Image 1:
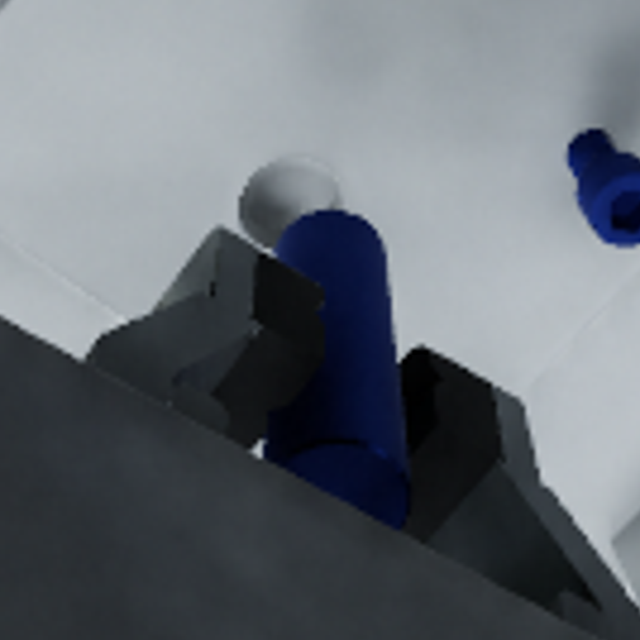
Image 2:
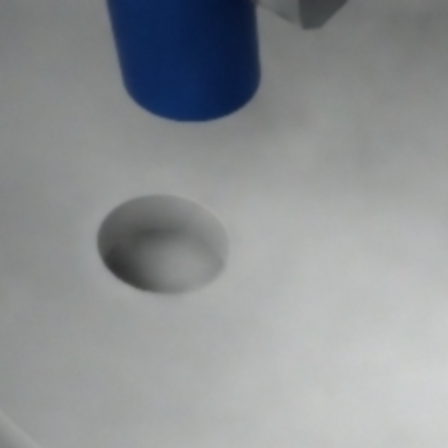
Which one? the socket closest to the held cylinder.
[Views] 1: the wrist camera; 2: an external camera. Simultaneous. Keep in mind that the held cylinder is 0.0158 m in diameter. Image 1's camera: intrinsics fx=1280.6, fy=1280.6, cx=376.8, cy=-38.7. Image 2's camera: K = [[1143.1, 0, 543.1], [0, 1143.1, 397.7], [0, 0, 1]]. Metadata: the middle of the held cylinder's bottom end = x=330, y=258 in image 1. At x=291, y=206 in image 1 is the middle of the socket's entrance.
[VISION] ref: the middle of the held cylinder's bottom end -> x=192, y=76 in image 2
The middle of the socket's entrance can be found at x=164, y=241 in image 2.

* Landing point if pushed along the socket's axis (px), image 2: x=189, y=215
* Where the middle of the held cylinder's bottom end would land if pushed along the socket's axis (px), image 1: x=309, y=177
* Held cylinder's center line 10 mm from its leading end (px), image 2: x=183, y=8
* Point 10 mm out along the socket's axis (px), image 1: x=298, y=237
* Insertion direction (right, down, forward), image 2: [-0.27, 0.52, 0.81]
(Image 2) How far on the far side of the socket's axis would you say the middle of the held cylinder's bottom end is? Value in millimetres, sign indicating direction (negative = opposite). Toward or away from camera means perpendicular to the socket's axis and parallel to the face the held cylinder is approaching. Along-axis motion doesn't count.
+4.8
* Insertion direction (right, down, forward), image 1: [-0.16, -0.29, 0.94]
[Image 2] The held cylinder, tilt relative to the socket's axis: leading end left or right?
Right
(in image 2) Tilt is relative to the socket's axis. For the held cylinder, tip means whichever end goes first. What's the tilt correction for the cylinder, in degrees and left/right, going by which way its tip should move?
6.7° left
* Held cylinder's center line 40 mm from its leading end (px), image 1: x=334, y=447
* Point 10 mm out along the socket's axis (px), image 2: x=164, y=192
